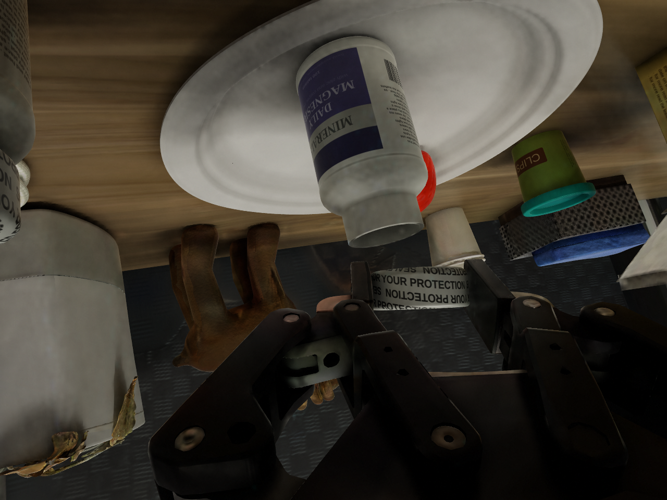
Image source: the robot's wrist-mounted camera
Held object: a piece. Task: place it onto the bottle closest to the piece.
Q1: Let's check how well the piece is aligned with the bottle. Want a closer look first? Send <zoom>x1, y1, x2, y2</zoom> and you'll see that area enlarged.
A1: <zoom>310, 170, 490, 350</zoom>
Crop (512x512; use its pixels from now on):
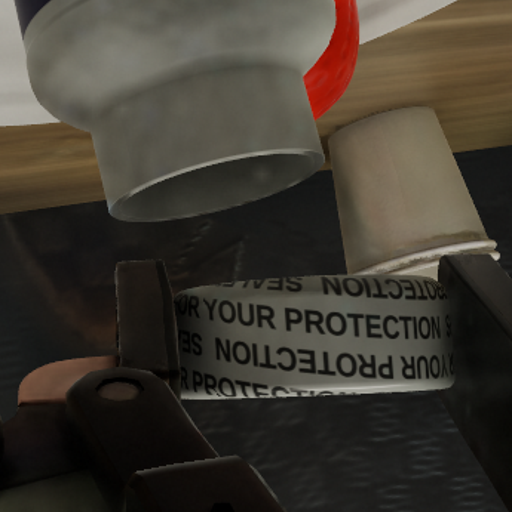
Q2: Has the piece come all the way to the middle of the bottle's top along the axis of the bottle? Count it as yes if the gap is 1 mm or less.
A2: No
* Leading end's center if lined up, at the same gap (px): (244, 298)
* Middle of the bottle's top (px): (216, 188)
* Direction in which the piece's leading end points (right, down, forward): [-0.04, -0.99, 0.14]
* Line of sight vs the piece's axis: 86°
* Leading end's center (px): (302, 287)
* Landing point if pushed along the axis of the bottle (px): (274, 179)
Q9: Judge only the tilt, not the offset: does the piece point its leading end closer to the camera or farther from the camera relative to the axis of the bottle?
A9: Closer
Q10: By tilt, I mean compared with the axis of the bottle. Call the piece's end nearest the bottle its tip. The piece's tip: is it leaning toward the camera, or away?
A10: toward
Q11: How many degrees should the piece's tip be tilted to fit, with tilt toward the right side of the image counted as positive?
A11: -10°
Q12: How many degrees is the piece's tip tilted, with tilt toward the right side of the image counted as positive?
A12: 10°
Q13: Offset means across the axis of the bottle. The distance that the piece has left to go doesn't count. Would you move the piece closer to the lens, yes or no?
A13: Yes
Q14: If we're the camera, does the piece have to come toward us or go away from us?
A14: toward us
